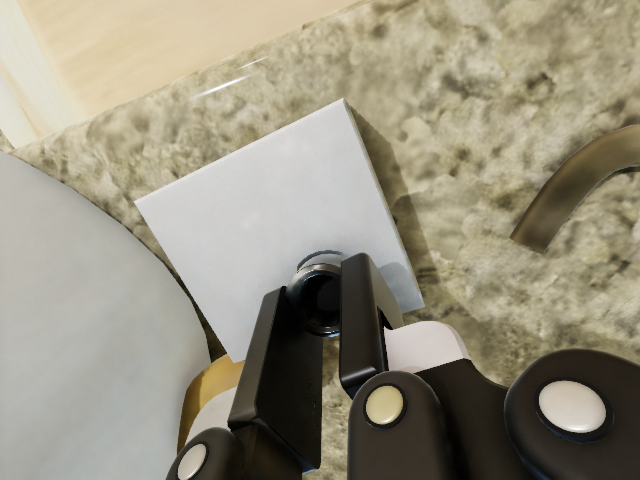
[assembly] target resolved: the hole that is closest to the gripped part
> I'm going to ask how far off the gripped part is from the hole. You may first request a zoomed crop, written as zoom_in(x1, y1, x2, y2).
zoom_in(250, 180, 410, 340)
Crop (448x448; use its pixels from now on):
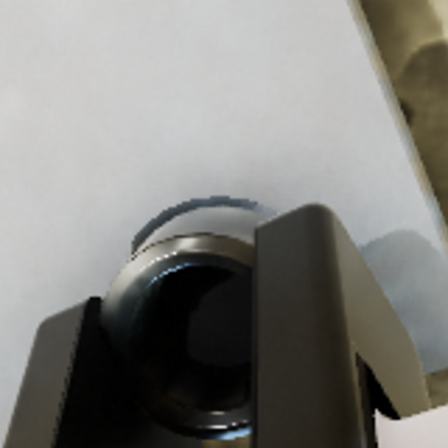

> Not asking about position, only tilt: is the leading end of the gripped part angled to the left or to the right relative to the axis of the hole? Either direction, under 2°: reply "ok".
right

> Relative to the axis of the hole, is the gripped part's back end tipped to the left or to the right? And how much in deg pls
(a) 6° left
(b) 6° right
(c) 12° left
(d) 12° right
a

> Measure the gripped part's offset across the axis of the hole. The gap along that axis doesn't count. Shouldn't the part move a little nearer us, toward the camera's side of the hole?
No

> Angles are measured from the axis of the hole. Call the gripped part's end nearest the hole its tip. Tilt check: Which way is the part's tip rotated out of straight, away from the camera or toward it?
The tip is rotated 8° away from the camera.

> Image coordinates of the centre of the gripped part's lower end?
(224, 298)

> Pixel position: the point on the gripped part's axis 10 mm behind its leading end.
(204, 333)

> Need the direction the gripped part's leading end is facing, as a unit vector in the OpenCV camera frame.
[0.21, -0.18, 0.96]

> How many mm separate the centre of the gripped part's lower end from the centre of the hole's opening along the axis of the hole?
9.1 mm

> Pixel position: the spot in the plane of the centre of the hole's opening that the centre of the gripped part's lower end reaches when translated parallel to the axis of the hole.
(232, 259)

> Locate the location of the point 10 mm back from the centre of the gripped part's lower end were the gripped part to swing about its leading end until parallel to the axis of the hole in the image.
(213, 350)

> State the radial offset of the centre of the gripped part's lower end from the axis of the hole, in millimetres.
4.4

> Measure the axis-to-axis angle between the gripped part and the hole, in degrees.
10
